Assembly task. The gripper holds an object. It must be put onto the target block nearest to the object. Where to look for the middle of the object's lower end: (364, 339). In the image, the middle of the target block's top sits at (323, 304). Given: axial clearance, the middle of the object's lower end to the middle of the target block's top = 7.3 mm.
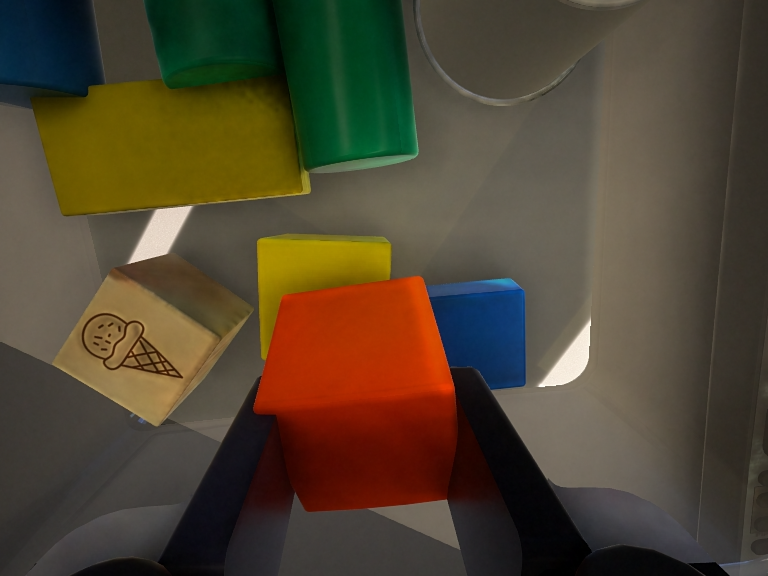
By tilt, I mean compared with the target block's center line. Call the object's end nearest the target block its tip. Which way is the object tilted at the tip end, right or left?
Left
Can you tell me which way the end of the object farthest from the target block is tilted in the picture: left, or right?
Right
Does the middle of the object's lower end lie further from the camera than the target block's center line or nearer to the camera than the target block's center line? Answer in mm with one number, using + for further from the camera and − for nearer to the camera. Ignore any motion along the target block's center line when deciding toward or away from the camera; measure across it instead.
+3.8
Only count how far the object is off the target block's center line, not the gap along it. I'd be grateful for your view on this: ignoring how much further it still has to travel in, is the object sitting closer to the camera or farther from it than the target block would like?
farther
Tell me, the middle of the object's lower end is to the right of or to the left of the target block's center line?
right
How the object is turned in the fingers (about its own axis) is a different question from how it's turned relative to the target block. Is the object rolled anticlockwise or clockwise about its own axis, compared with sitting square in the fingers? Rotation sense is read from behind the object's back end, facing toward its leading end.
anticlockwise
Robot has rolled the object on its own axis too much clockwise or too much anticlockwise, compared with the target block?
anticlockwise
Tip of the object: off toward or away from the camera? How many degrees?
Toward, 21°
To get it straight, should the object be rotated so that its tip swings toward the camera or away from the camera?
Away from the camera
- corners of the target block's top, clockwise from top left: (255, 238), (392, 243), (386, 365), (258, 362)
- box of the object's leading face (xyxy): [280, 272, 434, 393]
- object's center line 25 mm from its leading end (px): (362, 440)
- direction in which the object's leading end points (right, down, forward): [-0.03, -0.55, 0.83]
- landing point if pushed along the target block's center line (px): (364, 329)
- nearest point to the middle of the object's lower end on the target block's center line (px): (319, 313)
